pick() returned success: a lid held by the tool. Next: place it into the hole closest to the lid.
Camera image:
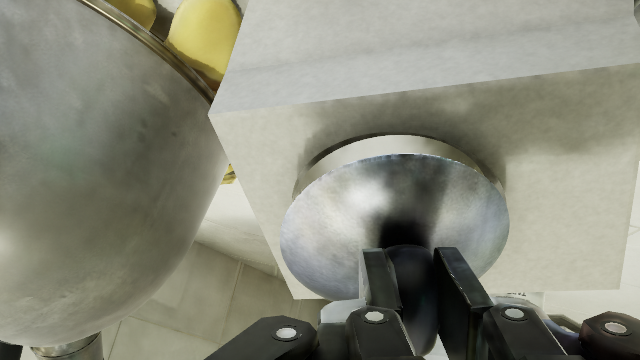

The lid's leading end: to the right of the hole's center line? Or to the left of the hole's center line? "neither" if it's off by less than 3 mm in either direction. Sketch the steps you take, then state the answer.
Leading end at (389, 213), hole at (396, 213)
Gap along the axis ≈ 13.6 mm
Pushed straight in, it lands at (391, 185)
Its miss has a component of 6.7 px left
Scale that way ≈ 2.76 px/mm
Offset = 6.7 / 2.76 = 2.4 mm
So: neither
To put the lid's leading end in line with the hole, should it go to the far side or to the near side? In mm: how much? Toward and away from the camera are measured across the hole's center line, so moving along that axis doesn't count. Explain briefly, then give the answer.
Leading end at (389, 213), hole at (396, 213)
Gap along the axis ≈ 13.6 mm
Pushed straight in, it lands at (391, 185)
Its miss has a component of 27.9 px to the near side
Scale that way ≈ 1.89 px/mm
Offset = 27.9 / 1.89 = 14.8 mm
So: far side, 14.8 mm
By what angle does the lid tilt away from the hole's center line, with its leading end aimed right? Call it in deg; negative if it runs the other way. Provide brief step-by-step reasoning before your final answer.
Leading end at (389, 213)
30 mm back along its center line: (399, 283)
If it were straight, that would be at (384, 286)
The difference has a component of 15.4 px right
At about 3.31 px/mm, that's 15.4 / 3.31 = 4.7 mm
Its tail end leans asin(4.7 / 30) = 9° that way, so its leading end points left
So: -9
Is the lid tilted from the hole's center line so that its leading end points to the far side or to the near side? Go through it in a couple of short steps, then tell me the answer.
If it were straight, the lid would be seen about 48° from end-on
It's seen about 46° from end-on
Its tail end leans 48 - 46 = 2° to the near side, so its leading end points to the far side
So: far side
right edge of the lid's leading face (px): (488, 209)
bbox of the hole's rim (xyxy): [291, 132, 506, 277]
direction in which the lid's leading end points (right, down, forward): [-0.02, -0.67, 0.74]
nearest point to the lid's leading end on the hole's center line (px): (394, 241)
